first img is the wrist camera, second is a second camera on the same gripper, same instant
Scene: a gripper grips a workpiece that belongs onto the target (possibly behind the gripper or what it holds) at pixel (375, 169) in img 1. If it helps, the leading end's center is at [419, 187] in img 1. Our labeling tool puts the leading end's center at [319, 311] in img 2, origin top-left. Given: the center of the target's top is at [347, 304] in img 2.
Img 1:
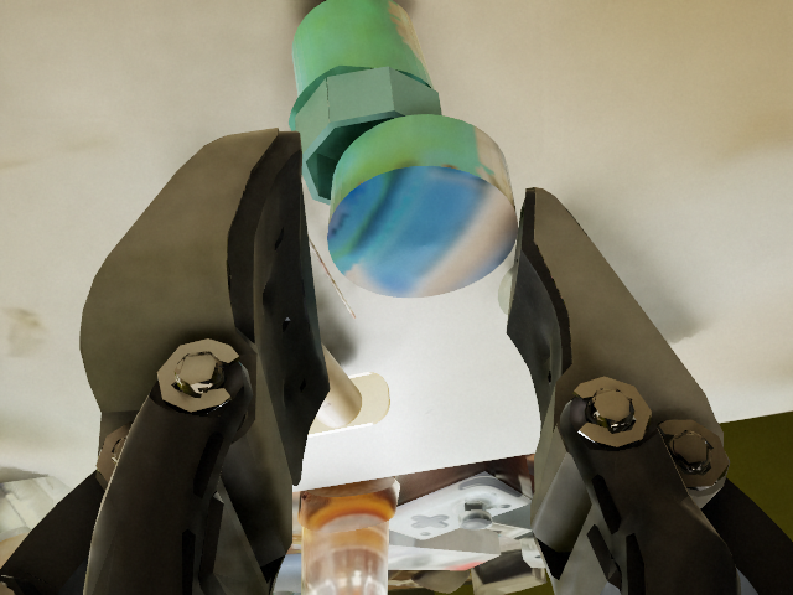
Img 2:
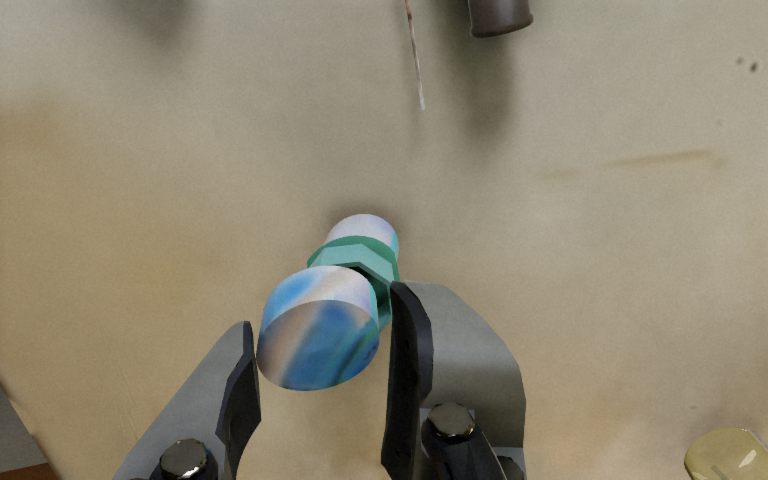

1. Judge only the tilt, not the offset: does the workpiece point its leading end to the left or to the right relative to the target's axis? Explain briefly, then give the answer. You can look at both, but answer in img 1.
Leading end at [419, 187]
10 mm back along its center line: [417, 227]
If it were straight, that would be at [425, 233]
The difference has a component of 7.3 px to the left
At about 5.92 px/mm, that's 7.3 / 5.92 = 1.2 mm
Its rear end leans asin(1.2 / 10) = 7° that way, so its leading end points to the right
So: right
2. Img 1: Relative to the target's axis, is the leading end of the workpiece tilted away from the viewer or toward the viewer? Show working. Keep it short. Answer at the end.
If it were straight, the workpiece would be seen about 52° from end-on
It's seen about 42° from end-on
Its rear end leans 52 - 42 = 10° toward the viewer, so its leading end points away from the viewer
So: away
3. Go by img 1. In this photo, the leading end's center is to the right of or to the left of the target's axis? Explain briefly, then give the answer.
Leading end at [419, 187], target at [375, 169]
Gap along the axis ≈ 4.6 mm
Pushed straight on, it lands at [416, 167]
Its miss has a component of 39.9 px to the right
Scale that way ≈ 5.58 px/mm
Offset = 39.9 / 5.58 = 7.2 mm
So: right
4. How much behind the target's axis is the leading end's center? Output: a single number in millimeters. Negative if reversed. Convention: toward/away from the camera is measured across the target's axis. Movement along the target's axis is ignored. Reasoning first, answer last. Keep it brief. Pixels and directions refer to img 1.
Img 1: leading end at [419, 187], target at [375, 169]
Img 2: leading end at [319, 311], target at [347, 304]
Let g be the gap along the axis, d the offset away from img 1's camera, and s the offset to the right in img 1
s ≈ 7.2 mm
In img 1 it looks 4.1 mm out along the axis: 0.77 g + 0.64 d - 0.02 s = 4.1
In img 2 it looks 3.0 mm out along the axis: 0.54 g - 0.82 d + 0.19 s = 3.0
Solving: g = 4.6 mm, d = 1.1 mm
So: 1.1
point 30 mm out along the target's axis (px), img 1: [392, 315]
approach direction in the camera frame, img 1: [-0.10, -0.86, 0.50]
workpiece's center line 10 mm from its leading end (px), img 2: [320, 337]
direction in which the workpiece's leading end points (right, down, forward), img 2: [-0.11, -0.58, 0.81]
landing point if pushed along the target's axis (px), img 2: [321, 302]
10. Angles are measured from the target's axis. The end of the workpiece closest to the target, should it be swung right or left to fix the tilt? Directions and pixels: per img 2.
It should be swung right.
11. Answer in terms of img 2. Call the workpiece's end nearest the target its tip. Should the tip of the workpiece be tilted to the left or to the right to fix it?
The tip should be tilted to the right.
